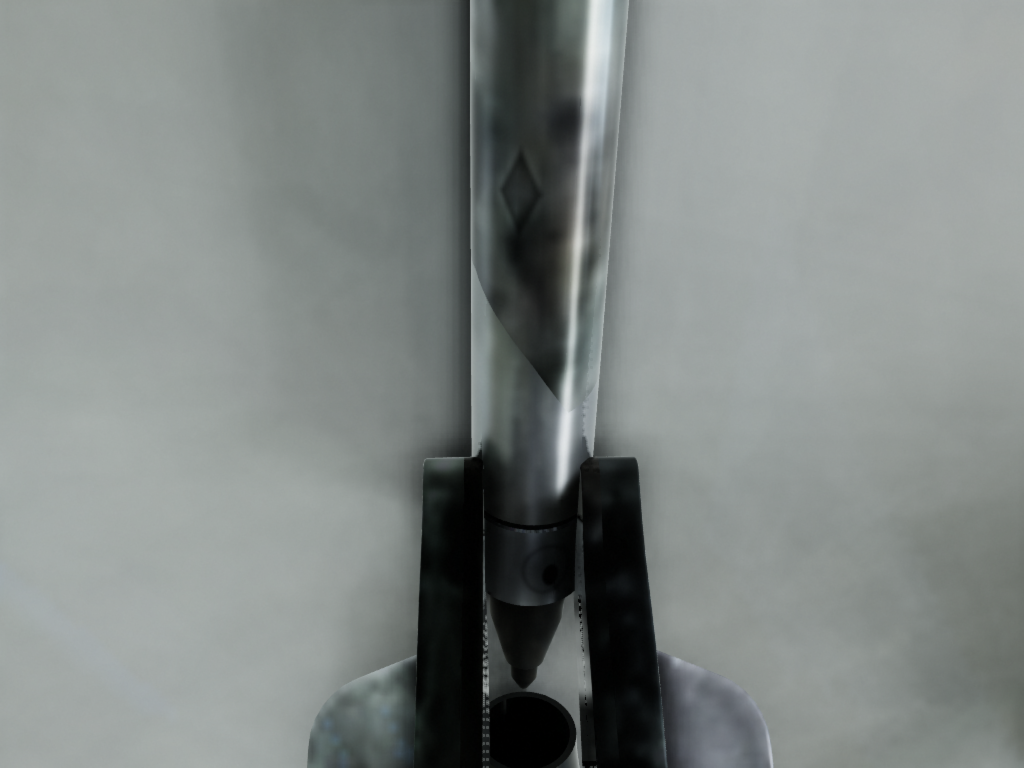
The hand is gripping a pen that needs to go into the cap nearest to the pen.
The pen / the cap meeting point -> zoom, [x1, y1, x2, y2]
[370, 488, 650, 768]
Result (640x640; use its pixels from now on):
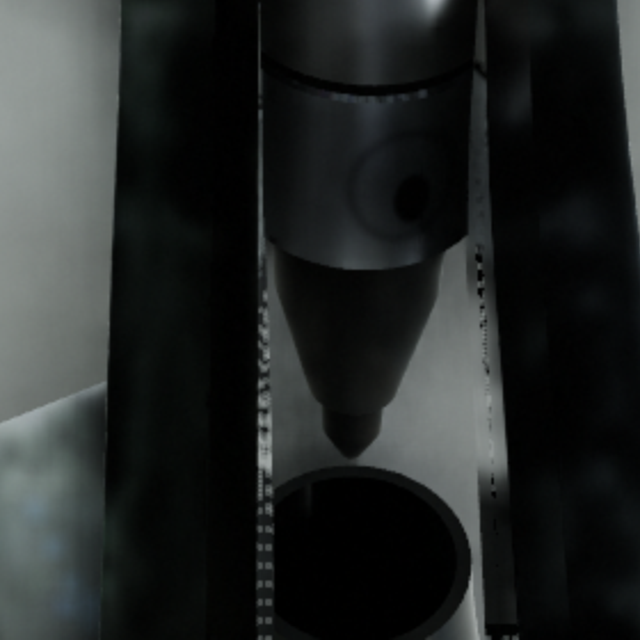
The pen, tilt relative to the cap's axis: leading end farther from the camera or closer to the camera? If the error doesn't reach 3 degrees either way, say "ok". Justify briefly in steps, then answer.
If it were straight, the pen would be seen about 43° from end-on
It's seen about 41° from end-on
Its tail end leans 43 - 41 = 2° closer to the camera, so its leading end points farther from the camera
Answer: ok
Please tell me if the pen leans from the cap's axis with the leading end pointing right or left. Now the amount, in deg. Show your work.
Leading end at (351, 452)
30 mm back along its center line: (364, 96)
If it were straight, that would be at (355, 86)
The difference has a component of 9.0 px right
At about 17.02 px/mm, that's 9.0 / 17.02 = 0.5 mm
Its tail end leans asin(0.5 / 30) = 1° that way, so its leading end points left
Answer: 1 degree left
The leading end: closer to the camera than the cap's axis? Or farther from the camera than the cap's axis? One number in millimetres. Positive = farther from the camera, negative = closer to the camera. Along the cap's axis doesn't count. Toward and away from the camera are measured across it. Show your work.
Leading end at (351, 452), cap at (353, 557)
Gap along the axis ≈ 7.0 mm
Pushed straight in, it lands at (350, 526)
Its miss has a component of 30.7 px farther from the camera
Scale that way ≈ 12.1 px/mm
Offset = 30.7 / 12.1 = 2.5 mm
Answer: 2.5
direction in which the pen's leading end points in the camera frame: [-0.02, 0.86, 0.50]
